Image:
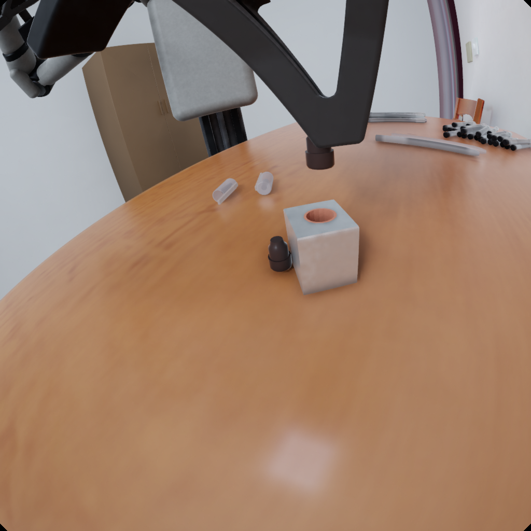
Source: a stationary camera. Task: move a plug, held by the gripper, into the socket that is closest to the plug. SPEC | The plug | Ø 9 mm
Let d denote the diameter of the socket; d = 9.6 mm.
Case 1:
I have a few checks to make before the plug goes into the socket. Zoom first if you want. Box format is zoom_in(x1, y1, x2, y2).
zoom_in(260, 120, 370, 230)
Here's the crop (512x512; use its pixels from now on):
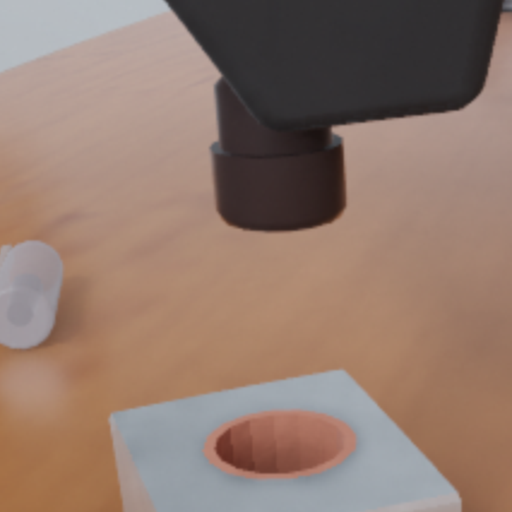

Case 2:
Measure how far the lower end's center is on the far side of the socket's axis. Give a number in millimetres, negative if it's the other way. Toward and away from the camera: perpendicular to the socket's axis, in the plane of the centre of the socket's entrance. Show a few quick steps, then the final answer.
Lower end at x=283, y=220, socket at x=279, y=442
Gap along the axis ≈ 16.5 mm
Pushed straight in, it lands at x=301, y=429
Its miss has a component of 11.5 px further from the camera
Scale that way ≈ 5.93 px/mm
Offset = 11.5 / 5.93 = 1.9 mm
Answer: +1.9

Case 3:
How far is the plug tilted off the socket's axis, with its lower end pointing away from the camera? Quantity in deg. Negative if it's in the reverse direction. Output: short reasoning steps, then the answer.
Lower end at x=283, y=220
10 mm back along its center line: x=269, y=80
If it were straight, that would be at x=267, y=80
The difference has a component of 0.1 px further from the camera
At about 2.37 px/mm, that's 0.1 / 2.37 = 0.0 mm
Its back end leans asin(0.0 / 10) = 0° that way
Answer: 0

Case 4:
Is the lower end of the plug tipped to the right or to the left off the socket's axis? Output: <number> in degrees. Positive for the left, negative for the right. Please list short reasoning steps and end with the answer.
Lower end at x=283, y=220
10 mm back along its center line: x=269, y=80
If it were straight, that would be at x=267, y=80
The difference has a component of 2.5 px to the right
At about 14.95 px/mm, that's 2.5 / 14.95 = 0.2 mm
Its back end leans asin(0.2 / 10) = 1° that way, so its lower end points to the left
Answer: +1

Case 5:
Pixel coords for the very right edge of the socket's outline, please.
x=345, y=438

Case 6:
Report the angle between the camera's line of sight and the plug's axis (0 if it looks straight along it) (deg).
74°

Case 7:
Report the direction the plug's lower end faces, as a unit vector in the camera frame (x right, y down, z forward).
[0.16, 0.79, 0.59]

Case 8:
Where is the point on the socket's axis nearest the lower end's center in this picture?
x=259, y=229
